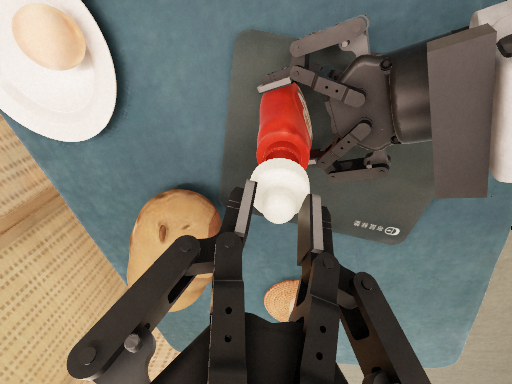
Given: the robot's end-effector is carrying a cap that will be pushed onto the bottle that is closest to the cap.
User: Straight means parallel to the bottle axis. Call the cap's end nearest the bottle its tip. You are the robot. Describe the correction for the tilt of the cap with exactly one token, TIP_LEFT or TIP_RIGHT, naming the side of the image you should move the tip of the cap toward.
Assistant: TIP_RIGHT
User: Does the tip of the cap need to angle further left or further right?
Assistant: Further right
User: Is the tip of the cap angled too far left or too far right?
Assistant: Too far left
